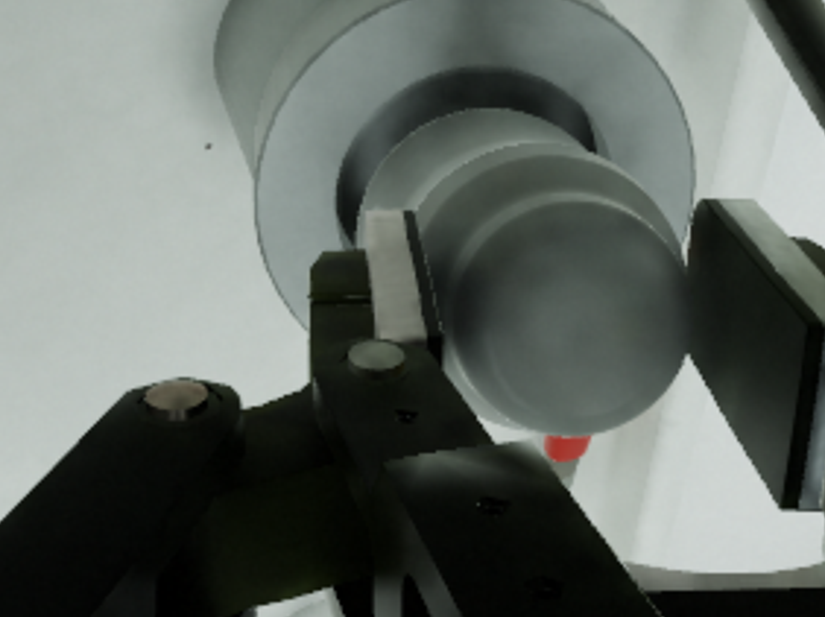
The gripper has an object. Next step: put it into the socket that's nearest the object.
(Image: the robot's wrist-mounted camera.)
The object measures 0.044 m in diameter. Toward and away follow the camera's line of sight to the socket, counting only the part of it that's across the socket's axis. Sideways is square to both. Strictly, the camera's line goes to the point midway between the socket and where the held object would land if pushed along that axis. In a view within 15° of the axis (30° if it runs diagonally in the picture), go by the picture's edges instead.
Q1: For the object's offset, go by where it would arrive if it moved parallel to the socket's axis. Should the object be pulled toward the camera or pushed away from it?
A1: pulled
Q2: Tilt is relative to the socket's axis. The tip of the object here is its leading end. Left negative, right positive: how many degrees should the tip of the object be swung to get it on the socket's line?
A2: 5.1°
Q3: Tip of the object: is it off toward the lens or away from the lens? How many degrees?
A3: Away from the lens, 13.5°
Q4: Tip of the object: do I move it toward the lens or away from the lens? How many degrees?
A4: Toward the lens, 13.5°
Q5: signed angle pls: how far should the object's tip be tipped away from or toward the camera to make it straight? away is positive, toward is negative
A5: -13.5°
